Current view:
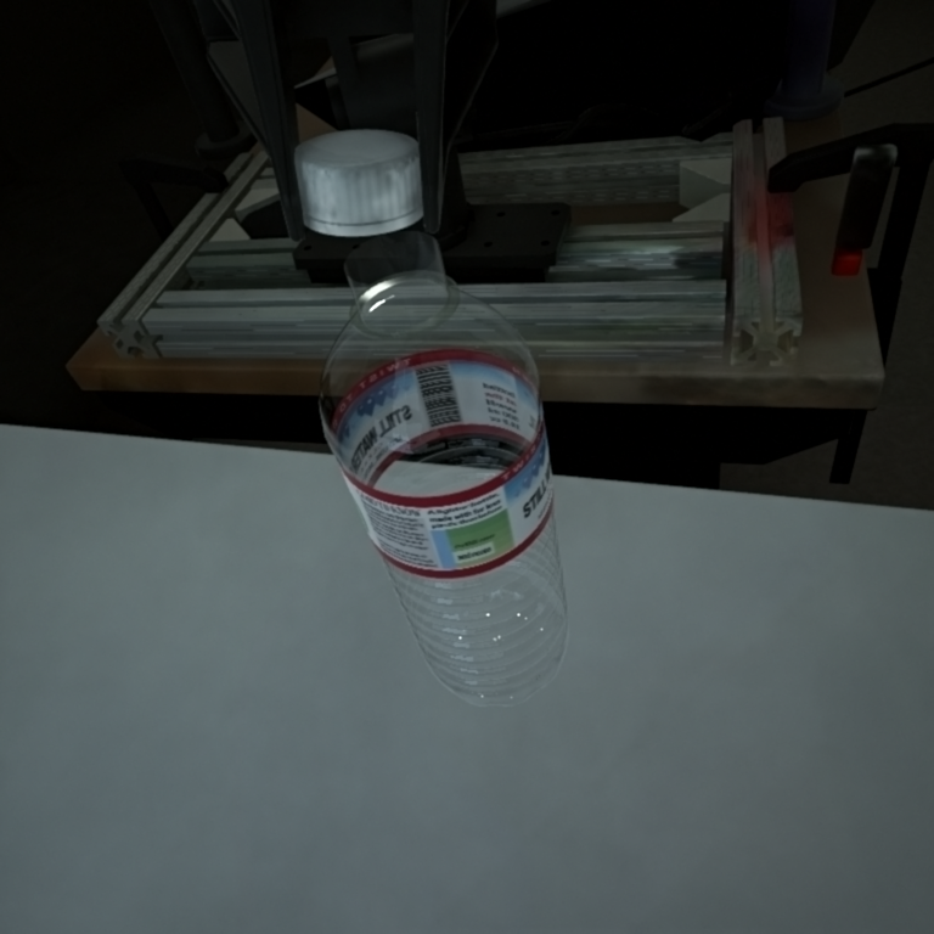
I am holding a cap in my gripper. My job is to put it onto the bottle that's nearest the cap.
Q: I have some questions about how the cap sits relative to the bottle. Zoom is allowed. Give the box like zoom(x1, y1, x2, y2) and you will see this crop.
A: zoom(210, 150, 530, 470)
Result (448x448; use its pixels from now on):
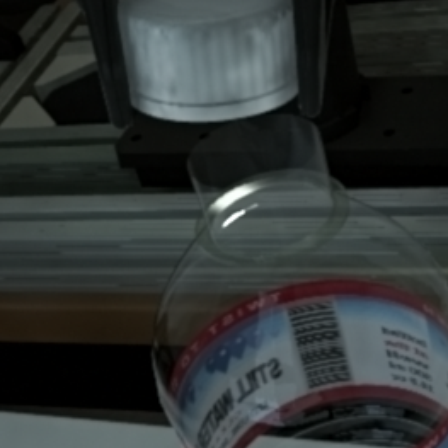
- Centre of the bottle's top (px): [270, 212]
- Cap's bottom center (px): [215, 86]
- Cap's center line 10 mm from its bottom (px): [208, 24]
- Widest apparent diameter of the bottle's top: 158 px
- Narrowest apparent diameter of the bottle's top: 87 px
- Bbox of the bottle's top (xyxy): [194, 167, 348, 261]
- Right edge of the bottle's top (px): [347, 191]
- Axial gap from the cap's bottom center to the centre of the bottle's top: 30 mm
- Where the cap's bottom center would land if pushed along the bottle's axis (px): [258, 236]
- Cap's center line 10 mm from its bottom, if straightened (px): [198, 28]
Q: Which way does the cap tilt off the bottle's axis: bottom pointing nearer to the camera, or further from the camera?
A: Nearer
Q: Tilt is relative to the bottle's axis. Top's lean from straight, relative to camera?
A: 5° away from the camera.
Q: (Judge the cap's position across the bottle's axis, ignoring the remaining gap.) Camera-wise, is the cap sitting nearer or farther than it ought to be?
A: nearer
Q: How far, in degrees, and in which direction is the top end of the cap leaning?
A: 10° to the right
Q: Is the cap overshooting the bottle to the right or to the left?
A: left
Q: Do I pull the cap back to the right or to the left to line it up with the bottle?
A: right
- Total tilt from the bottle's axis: 11°
